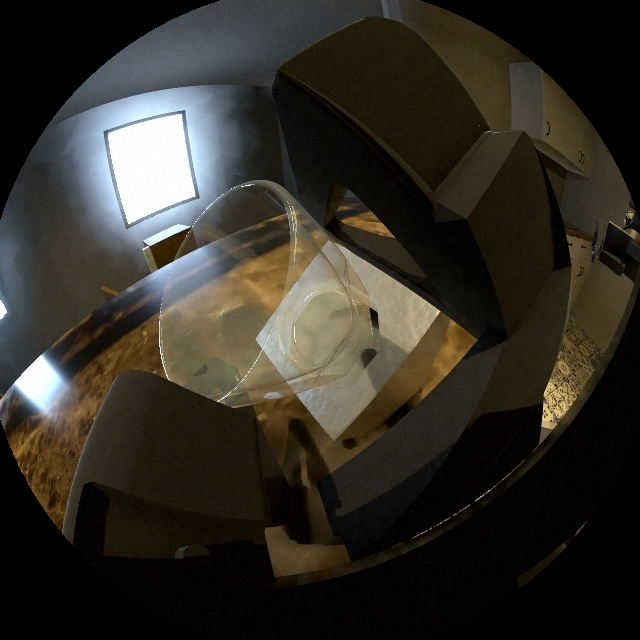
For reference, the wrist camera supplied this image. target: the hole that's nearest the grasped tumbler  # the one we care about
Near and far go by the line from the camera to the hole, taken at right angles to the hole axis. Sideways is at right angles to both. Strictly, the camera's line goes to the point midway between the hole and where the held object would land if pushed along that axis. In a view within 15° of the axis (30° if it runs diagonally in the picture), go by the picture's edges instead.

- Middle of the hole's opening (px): (330, 336)
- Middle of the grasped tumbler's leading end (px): (325, 326)
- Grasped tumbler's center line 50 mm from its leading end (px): (266, 305)
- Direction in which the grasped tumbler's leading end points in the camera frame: [0.51, 0.19, 0.84]
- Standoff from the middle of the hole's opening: 16.4 mm
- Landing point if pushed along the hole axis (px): (338, 334)
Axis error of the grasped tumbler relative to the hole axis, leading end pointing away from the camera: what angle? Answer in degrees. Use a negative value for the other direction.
7
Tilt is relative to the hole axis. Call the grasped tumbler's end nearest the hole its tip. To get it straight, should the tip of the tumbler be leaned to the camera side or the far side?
Lean it 7° to the camera side.
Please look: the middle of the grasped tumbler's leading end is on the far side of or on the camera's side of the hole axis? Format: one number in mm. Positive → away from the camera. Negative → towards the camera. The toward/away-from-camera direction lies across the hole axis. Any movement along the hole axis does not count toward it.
-5.2
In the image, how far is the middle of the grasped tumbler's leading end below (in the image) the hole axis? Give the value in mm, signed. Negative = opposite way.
-3.7
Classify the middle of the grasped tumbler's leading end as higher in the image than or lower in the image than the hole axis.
Higher
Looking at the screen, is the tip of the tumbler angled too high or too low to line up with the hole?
Too high
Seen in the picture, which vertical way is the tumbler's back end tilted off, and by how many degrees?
Down, 6°
